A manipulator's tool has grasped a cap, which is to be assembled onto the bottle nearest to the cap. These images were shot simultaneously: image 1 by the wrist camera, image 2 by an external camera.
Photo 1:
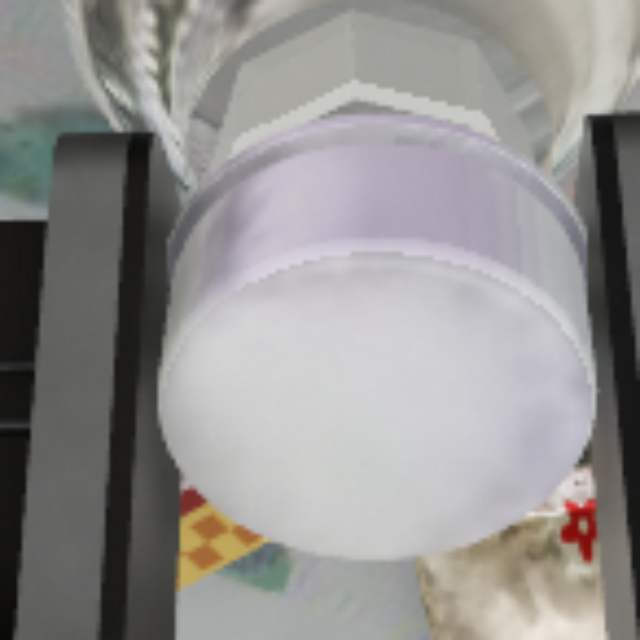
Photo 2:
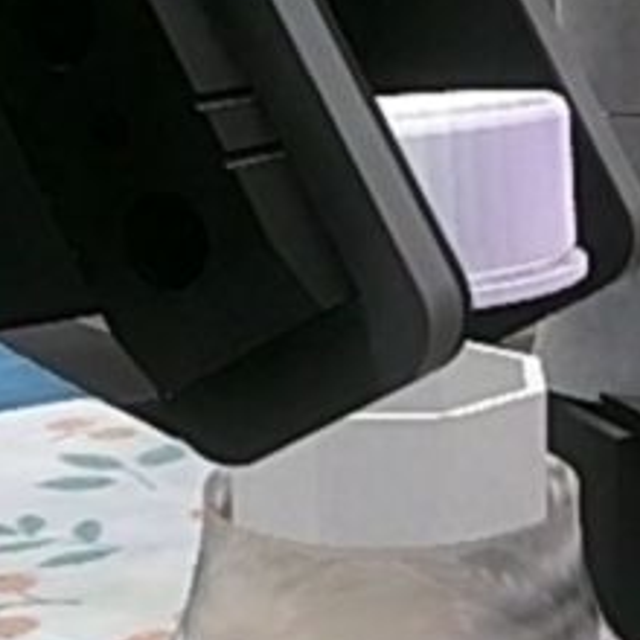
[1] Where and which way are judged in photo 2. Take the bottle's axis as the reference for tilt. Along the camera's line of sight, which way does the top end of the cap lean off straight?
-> Away from the camera
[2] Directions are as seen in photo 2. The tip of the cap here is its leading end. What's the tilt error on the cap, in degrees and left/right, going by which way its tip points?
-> 4° right
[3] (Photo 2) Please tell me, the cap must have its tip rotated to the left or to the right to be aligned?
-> To the left.
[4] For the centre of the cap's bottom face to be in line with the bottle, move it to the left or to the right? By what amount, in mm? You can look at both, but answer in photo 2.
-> 0 mm
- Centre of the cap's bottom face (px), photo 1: [379, 284]
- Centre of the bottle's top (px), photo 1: [372, 227]
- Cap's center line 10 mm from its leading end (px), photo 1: [379, 381]
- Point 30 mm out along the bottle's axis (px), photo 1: [380, 502]
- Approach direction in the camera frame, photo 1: [-0.05, -0.53, 0.84]
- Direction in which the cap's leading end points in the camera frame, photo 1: [-0.03, -0.60, 0.80]
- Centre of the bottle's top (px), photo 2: [388, 373]
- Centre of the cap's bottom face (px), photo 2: [384, 285]
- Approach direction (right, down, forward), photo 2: [0.01, 0.99, 0.17]
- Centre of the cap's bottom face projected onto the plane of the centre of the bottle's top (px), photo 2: [386, 374]
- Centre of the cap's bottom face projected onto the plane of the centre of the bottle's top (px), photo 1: [377, 228]
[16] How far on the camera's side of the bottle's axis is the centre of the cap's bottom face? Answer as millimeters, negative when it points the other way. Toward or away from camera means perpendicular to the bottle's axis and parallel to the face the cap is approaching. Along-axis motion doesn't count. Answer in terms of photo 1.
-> 0
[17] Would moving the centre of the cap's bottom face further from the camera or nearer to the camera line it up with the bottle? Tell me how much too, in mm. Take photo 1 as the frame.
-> 0 mm
